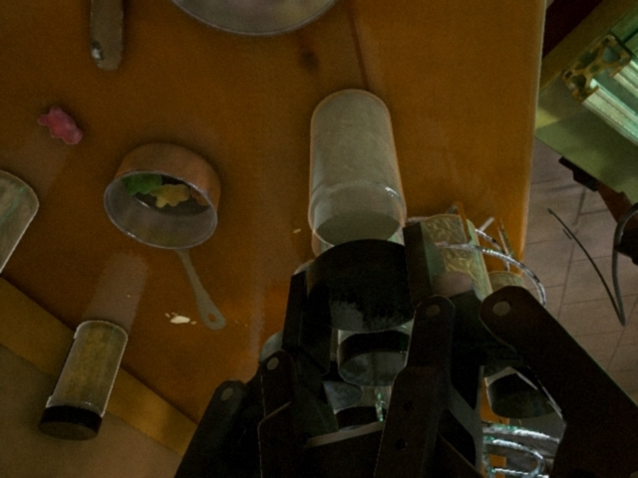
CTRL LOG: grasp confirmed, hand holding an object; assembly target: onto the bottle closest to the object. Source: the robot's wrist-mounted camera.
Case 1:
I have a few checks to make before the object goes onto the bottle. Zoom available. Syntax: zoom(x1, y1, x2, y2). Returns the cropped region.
zoom(260, 130, 480, 350)
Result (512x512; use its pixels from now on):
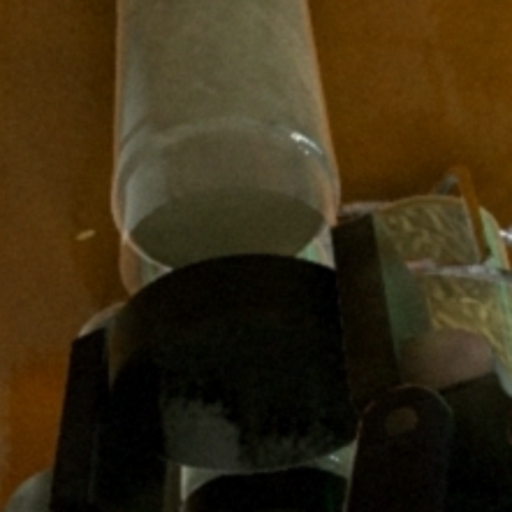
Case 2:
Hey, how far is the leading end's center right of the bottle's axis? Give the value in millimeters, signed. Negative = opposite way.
2
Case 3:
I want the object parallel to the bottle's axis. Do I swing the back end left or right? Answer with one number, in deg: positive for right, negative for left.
-1
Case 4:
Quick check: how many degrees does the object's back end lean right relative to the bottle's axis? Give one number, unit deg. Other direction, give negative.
1
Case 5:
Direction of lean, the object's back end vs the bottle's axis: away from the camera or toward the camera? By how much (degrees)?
0 deg
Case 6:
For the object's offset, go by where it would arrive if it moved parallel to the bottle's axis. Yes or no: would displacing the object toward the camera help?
No
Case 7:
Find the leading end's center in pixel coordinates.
[244, 341]
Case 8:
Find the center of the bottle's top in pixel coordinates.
[226, 213]
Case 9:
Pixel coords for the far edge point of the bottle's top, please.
[231, 277]
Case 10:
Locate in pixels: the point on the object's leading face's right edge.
[380, 331]
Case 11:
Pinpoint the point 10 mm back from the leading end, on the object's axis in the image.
[248, 391]
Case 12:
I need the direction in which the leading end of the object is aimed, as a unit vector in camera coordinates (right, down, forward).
[-0.01, -0.75, 0.66]
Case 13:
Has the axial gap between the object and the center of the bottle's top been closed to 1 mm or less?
No
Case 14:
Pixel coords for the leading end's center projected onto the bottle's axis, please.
[235, 352]
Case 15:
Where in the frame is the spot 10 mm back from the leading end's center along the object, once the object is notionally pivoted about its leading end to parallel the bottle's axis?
[248, 391]
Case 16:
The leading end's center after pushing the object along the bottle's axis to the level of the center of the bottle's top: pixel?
[233, 202]
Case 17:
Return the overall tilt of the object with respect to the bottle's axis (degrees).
1 deg
